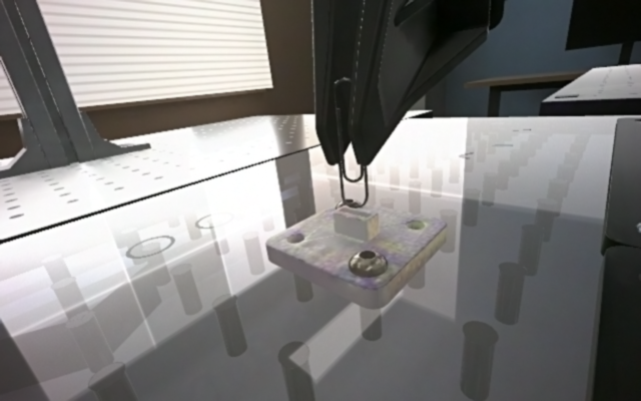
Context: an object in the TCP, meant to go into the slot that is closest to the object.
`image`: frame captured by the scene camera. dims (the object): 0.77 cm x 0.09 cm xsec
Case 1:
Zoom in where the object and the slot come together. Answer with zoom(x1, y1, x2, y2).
zoom(280, 100, 410, 230)
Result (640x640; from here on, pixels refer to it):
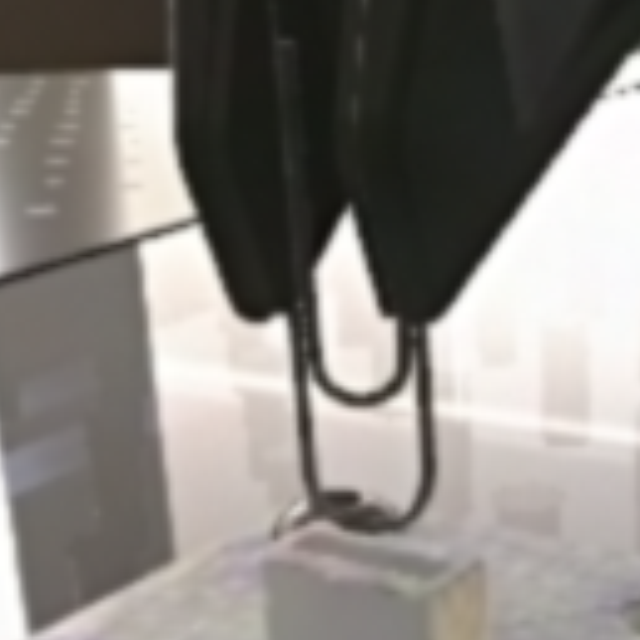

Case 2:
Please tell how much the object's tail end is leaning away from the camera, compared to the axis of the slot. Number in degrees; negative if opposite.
0

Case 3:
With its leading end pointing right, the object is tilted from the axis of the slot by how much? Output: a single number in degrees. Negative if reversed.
0

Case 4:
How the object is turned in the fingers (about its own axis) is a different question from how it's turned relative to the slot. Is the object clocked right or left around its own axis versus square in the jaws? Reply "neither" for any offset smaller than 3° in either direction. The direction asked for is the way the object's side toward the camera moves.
right

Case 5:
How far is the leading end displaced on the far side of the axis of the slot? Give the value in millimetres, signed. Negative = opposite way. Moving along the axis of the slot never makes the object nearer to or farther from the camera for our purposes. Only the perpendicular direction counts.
1

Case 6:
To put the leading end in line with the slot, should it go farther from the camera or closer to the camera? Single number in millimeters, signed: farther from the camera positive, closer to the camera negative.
-1

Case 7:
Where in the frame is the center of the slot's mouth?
[368, 554]

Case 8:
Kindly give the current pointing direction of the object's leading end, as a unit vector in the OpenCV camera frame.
[0.11, 0.93, 0.35]

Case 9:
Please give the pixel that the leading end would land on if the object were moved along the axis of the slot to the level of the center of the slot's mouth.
[374, 550]

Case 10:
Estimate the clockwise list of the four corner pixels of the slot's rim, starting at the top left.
[289, 545], [313, 532], [451, 564], [427, 579]

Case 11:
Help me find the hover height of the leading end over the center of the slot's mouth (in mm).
1

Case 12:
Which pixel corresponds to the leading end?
[373, 536]

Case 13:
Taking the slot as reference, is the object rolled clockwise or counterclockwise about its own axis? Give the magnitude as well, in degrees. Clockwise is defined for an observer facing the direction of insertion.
30° counterclockwise

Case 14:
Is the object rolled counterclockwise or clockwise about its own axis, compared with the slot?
counterclockwise
